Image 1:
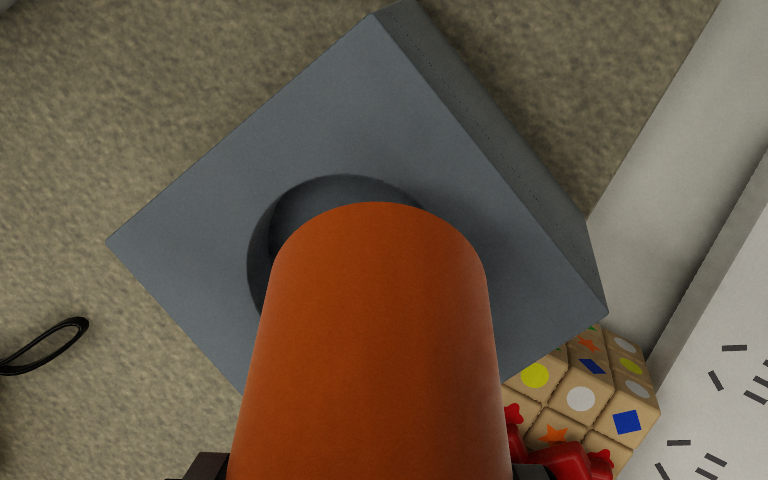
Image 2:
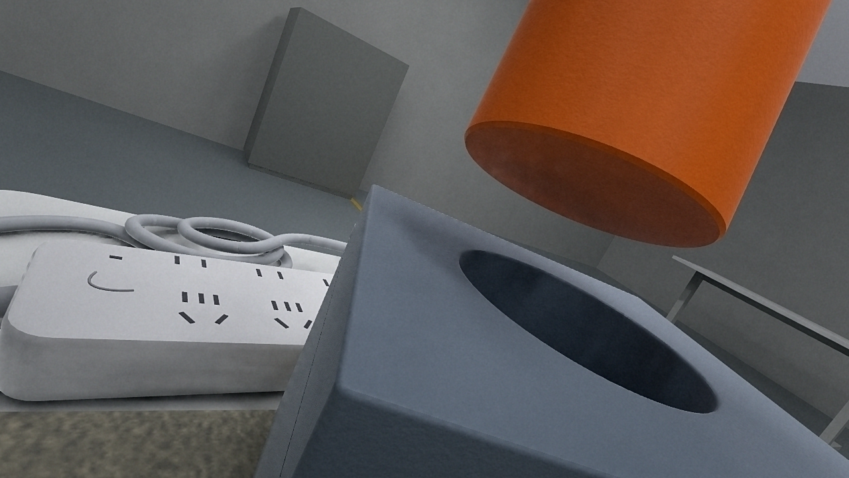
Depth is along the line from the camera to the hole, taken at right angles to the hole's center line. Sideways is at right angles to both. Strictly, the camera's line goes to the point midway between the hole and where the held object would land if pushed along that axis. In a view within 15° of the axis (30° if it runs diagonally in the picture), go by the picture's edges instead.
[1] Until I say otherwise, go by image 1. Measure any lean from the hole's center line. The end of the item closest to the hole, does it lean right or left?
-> It leans left.
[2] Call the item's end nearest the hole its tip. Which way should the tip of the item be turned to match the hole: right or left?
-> Right
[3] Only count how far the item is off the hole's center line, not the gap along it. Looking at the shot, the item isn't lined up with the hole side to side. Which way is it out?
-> Right
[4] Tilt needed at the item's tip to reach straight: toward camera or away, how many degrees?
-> Away, 11°
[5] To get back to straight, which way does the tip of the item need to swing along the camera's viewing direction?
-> Away from the camera
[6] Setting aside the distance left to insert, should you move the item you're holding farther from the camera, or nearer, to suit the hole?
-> Farther
